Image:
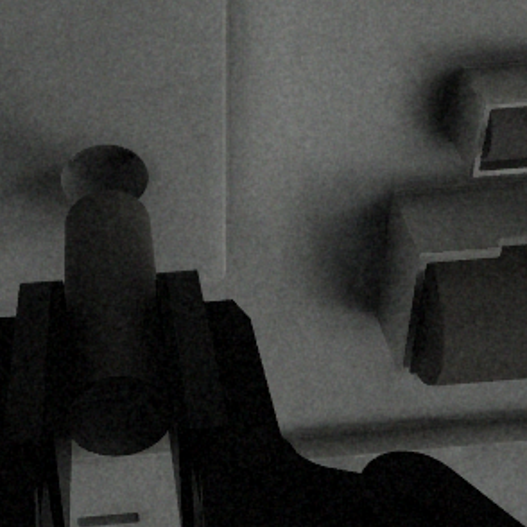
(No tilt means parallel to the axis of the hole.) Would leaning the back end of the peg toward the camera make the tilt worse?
Yes
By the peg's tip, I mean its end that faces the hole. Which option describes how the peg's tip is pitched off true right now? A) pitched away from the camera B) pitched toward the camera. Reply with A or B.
A
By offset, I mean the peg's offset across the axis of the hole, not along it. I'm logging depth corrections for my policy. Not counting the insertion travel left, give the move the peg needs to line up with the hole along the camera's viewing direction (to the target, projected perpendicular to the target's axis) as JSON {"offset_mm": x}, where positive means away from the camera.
{"offset_mm": -1.8}
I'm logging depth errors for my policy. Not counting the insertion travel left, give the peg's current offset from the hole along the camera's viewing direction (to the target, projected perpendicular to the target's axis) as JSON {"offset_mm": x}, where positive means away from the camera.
{"offset_mm": 1.8}
